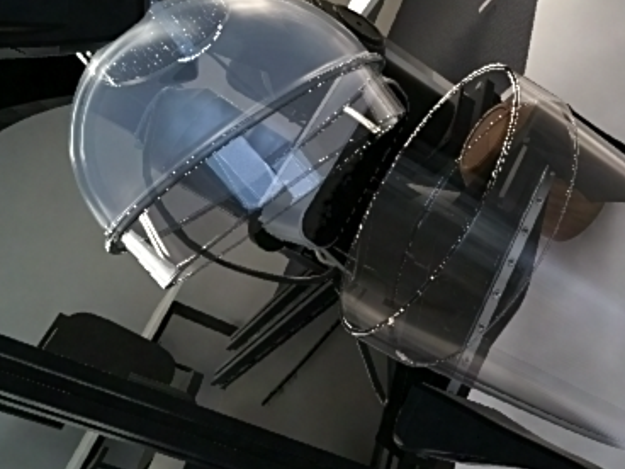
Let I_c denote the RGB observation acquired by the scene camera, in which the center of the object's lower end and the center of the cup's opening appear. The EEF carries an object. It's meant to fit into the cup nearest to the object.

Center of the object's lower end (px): (293, 197)
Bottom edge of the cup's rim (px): (344, 321)
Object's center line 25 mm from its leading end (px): (235, 124)
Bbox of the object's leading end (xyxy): [163, 111, 407, 289]
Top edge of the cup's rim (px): (489, 68)
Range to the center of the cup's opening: 16.6 cm
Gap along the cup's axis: 27 mm
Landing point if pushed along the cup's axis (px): (376, 242)
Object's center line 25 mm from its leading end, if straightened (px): (207, 151)
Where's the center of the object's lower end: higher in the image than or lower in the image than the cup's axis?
Lower
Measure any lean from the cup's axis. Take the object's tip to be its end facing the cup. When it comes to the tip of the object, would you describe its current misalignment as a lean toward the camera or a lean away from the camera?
Toward
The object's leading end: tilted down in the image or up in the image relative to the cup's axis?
Down
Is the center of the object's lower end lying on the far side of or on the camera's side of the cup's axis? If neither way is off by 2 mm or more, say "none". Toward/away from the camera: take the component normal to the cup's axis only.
Far side
